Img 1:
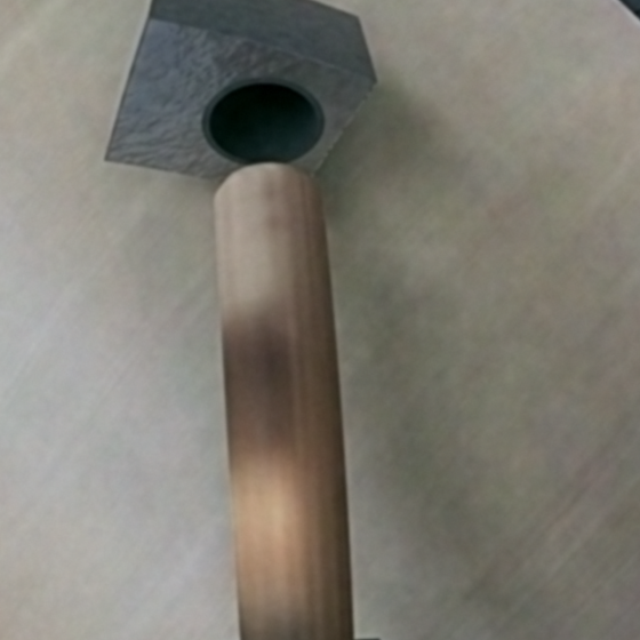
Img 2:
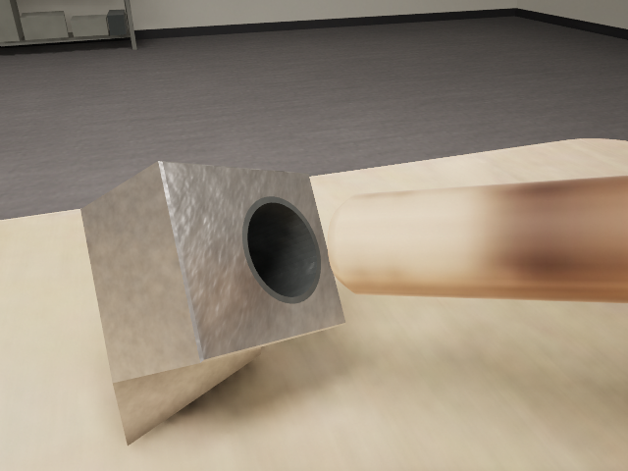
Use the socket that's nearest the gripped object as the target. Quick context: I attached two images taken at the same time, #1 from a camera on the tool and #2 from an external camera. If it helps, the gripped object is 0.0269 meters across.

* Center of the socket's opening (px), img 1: (263, 124)
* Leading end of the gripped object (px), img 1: (267, 185)
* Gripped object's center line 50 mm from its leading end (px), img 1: (280, 367)
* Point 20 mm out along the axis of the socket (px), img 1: (265, 170)
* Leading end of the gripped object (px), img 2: (347, 244)
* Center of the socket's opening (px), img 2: (284, 249)
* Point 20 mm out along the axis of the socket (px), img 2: (336, 229)
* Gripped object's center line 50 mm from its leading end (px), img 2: (543, 240)
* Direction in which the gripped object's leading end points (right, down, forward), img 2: [-0.86, 0.02, 0.51]
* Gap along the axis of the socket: 21 mm
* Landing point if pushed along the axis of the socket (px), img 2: (292, 263)
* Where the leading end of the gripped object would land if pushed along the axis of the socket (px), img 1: (264, 137)
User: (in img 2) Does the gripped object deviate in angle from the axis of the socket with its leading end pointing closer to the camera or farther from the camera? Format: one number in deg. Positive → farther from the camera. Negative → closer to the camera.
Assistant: -6
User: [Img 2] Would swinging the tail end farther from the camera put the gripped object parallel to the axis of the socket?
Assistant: No
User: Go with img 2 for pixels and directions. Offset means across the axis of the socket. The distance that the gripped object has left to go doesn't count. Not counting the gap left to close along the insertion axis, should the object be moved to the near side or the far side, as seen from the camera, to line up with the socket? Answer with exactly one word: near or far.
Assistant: near
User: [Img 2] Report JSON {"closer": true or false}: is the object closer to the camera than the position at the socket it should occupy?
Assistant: {"closer": false}
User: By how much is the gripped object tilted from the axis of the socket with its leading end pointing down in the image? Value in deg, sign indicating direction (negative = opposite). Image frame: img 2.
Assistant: -16
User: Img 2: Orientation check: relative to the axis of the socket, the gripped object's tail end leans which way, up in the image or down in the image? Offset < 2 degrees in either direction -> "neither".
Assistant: Down
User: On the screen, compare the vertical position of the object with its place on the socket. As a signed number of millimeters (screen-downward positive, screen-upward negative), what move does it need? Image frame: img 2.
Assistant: -5 mm
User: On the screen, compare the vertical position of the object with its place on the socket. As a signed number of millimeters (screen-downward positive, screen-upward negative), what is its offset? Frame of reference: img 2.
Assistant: +5 mm
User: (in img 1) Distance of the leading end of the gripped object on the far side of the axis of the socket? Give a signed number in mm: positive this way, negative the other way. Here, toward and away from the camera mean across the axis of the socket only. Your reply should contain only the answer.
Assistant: 5
